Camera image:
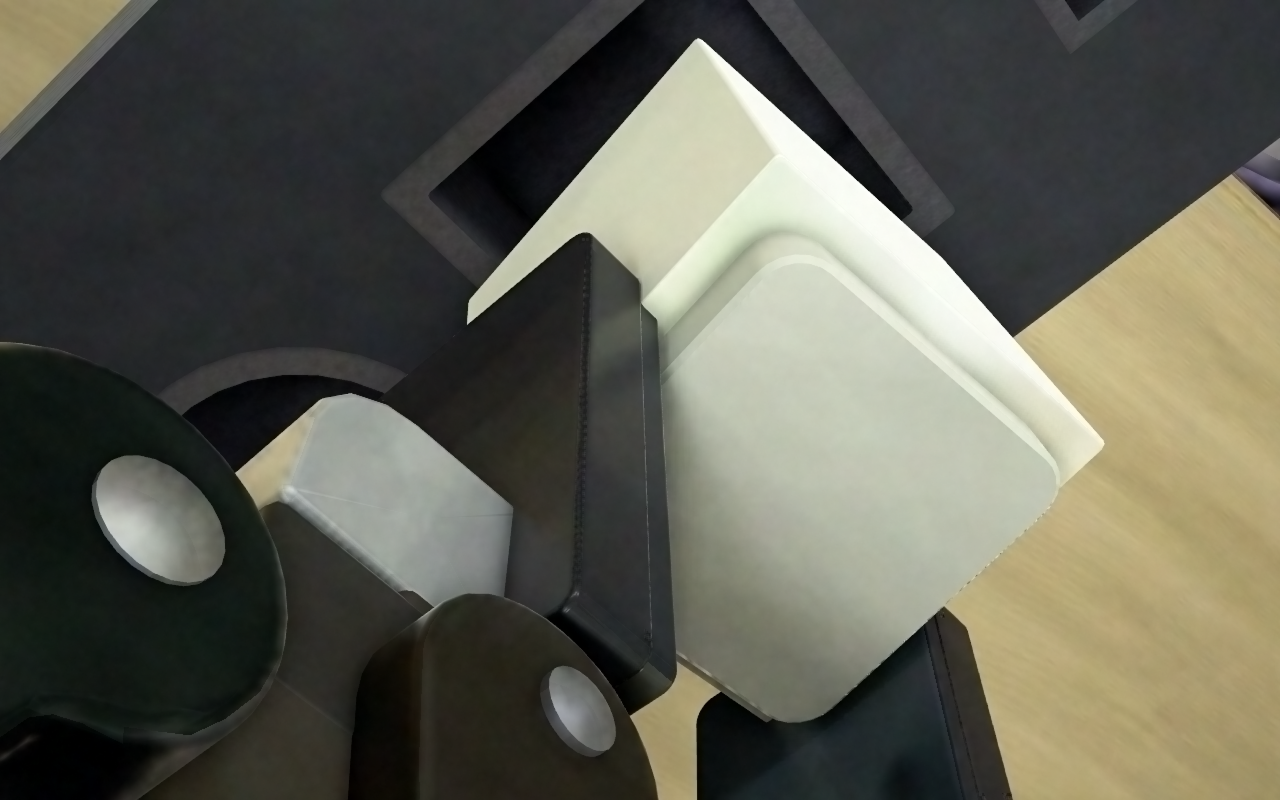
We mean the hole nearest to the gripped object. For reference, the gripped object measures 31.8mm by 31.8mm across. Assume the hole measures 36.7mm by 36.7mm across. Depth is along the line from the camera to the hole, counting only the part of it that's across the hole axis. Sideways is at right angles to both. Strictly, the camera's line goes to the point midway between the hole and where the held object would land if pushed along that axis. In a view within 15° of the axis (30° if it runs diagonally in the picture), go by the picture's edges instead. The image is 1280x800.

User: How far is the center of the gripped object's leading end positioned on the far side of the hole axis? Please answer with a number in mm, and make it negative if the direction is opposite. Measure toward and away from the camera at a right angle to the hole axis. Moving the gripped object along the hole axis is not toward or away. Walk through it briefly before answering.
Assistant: Leading end at [707, 280], hole at [677, 203]
Gap along the axis ≈ 17.7 mm
Pushed straight in, it lands at [677, 207]
Its miss has a component of 4.4 px further from the camera
Scale that way ≈ 8.79 px/mm
Offset = 4.4 / 8.79 = 0.5 mm
=> 0.5
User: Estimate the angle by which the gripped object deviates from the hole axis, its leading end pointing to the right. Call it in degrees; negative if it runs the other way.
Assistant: 0
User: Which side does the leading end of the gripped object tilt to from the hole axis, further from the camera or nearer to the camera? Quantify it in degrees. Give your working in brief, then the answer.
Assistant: Leading end at [707, 280]
30 mm back along its center line: [763, 422]
If it were straight, that would be at [779, 453]
The difference has a component of 33.6 px nearer to the camera
At about 11.15 px/mm, that's 33.6 / 11.15 = 3.0 mm
Its back end leans asin(3.0 / 30) = 6° that way, so its leading end points further from the camera
=> 6° further
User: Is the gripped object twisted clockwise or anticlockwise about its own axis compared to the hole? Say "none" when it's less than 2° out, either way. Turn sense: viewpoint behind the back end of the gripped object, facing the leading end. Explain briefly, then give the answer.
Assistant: Across its leading end, its midline runs from [596, 399] to [826, 152]
Matched to the hole, that would run from [580, 386] to [841, 168]
So it's rolled about 8° anticlockwise
=> Anticlockwise
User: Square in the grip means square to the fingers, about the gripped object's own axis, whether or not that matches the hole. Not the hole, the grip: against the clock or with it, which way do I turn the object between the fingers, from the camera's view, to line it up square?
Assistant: with
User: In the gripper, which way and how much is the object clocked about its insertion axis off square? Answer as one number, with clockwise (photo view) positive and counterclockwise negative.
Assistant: -7°
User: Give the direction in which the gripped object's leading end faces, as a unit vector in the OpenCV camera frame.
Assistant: [-0.09, -0.43, 0.90]
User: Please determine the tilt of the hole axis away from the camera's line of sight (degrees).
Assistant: 24
